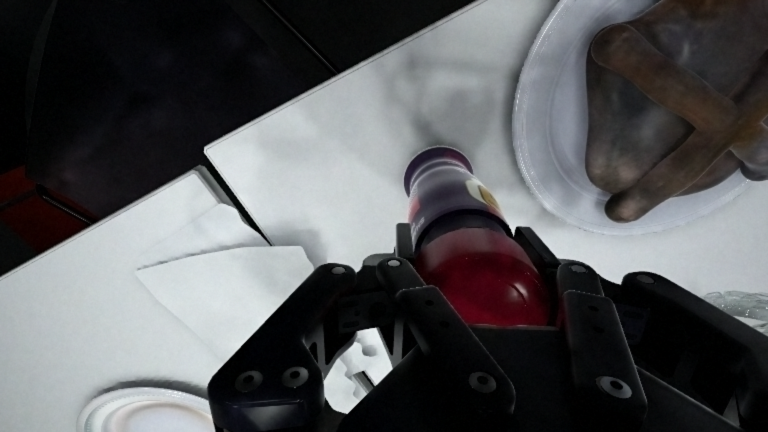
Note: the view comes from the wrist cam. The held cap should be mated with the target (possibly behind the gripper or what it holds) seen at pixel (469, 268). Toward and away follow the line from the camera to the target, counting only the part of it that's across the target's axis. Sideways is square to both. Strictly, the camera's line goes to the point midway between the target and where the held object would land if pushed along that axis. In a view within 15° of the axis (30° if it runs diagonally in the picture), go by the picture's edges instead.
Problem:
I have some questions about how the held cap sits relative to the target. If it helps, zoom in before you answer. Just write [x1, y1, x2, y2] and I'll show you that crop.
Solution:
[390, 180, 570, 360]
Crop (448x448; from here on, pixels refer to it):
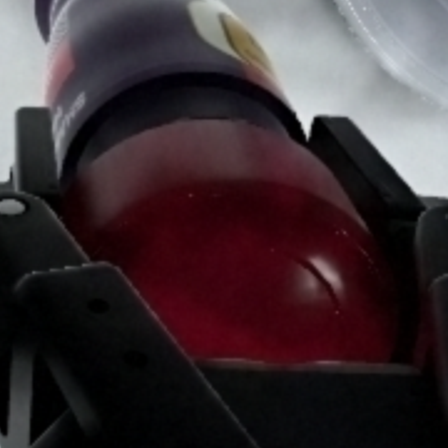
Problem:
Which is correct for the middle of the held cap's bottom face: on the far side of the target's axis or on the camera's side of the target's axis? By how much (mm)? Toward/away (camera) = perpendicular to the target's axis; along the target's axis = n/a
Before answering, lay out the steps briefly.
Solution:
Leading end at (197, 259), target at (196, 219)
Gap along the axis ≈ 13.8 mm
Pushed straight on, it lands at (181, 211)
Its miss has a component of 12.1 px towards the camera
Scale that way ≈ 4.59 px/mm
Offset = 12.1 / 4.59 = 2.6 mm
Answer: camera's side, 2.6 mm
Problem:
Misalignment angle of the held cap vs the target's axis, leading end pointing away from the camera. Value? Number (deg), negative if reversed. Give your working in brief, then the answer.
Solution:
If it were straight, the held cap would be seen about 39° from end-on
It's seen about 34° from end-on
Its back end leans 39 - 34 = 5° towards the camera, so its leading end points away from the camera
Answer: 5
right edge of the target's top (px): (314, 183)
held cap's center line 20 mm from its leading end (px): (222, 335)
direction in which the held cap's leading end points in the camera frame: [0.04, -0.37, 0.93]
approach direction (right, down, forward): [0.00, -0.45, 0.89]
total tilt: 5°
